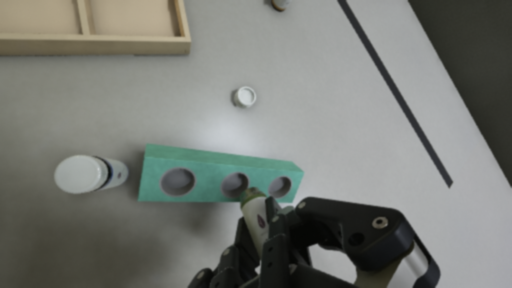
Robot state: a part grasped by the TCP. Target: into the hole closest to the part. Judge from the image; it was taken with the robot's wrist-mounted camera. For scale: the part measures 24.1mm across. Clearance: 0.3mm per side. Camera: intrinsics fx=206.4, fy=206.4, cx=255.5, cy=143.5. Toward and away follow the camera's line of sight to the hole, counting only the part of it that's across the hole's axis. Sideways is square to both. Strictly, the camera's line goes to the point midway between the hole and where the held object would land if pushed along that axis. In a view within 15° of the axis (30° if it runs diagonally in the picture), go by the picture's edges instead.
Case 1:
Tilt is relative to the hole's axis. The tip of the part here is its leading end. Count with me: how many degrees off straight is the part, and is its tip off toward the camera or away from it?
18 degrees, toward the camera.
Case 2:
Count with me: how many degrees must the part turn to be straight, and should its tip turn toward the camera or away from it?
18 degrees, away from the camera.
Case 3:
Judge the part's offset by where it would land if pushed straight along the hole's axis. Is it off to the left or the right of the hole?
right
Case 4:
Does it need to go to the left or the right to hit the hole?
left
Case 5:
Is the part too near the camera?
No
